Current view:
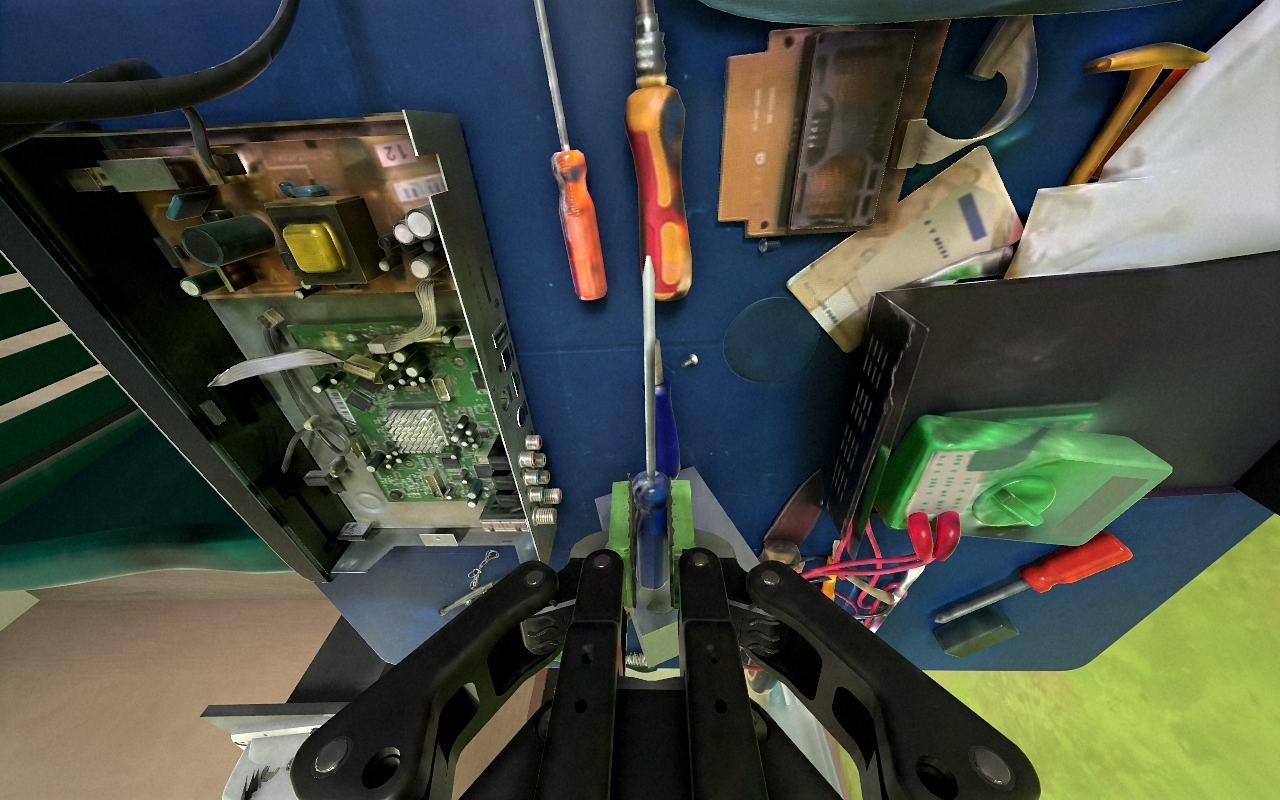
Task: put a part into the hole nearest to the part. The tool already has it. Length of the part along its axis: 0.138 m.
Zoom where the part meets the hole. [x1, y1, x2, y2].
[560, 470, 770, 680]
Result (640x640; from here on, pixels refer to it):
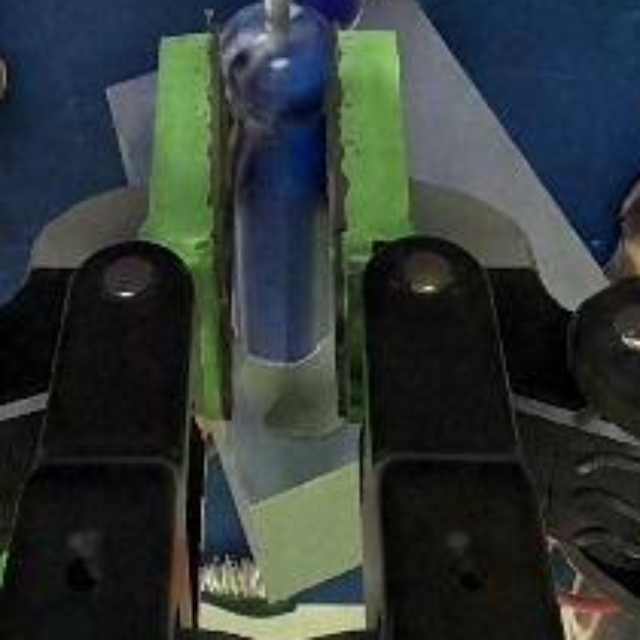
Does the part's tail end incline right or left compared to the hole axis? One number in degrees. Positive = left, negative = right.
-5
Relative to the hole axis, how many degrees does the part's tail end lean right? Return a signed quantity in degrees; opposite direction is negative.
5
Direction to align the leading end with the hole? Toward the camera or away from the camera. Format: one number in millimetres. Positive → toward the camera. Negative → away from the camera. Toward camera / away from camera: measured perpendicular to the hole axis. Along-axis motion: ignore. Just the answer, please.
-2.6
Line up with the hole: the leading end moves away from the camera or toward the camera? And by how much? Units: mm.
Away, 2.6 mm
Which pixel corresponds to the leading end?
x=281, y=326
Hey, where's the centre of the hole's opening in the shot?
x=303, y=376
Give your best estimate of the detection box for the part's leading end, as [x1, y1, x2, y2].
[233, 283, 329, 371]
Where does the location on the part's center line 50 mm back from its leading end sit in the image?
x=278, y=85
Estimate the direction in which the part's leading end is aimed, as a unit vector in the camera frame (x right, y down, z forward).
[0.02, 0.84, 0.55]
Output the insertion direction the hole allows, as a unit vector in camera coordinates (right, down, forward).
[0.10, 0.82, 0.56]
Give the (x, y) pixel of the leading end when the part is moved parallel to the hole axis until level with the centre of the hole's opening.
x=291, y=394
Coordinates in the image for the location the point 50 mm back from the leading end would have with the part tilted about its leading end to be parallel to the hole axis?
x=247, y=91
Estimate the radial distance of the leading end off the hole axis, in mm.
3.4 mm
